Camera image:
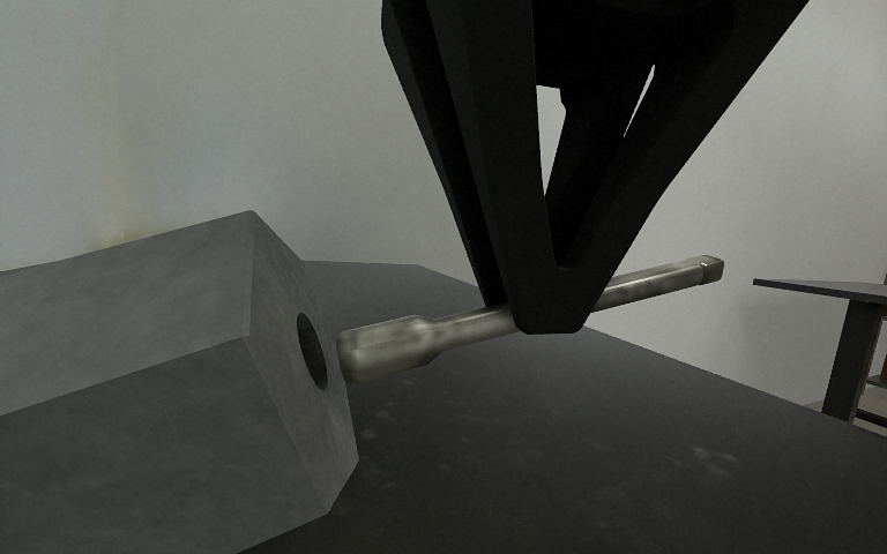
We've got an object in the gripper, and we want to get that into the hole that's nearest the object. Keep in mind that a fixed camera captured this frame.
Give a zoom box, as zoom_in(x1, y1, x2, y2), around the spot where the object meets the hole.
zoom_in(200, 250, 500, 550)
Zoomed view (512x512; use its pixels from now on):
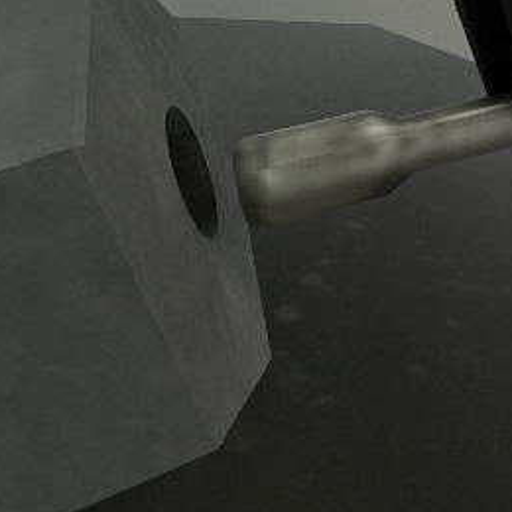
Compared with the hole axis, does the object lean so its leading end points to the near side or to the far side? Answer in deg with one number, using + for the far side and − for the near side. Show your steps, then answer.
If it were straight, the object would be seen about 80° from end-on
It's seen about 83° from end-on
Its tail end leans 83 - 80 = 3° to the far side, so its leading end points to the near side
Answer: -3
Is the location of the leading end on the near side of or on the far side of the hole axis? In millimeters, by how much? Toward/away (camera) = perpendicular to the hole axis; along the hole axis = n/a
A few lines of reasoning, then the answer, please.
Leading end at (240, 186), hole at (193, 171)
Gap along the axis ≈ 5.0 mm
Pushed straight in, it lands at (199, 200)
Its miss has a component of 2.9 px to the near side
Scale that way ≈ 2.02 px/mm
Offset = 2.9 / 2.02 = 1.4 mm
Answer: 1.4 mm to the near side
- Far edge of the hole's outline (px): (208, 167)
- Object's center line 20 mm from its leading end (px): (398, 146)
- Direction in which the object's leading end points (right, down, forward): [-0.96, 0.20, -0.20]
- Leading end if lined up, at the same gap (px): (233, 157)
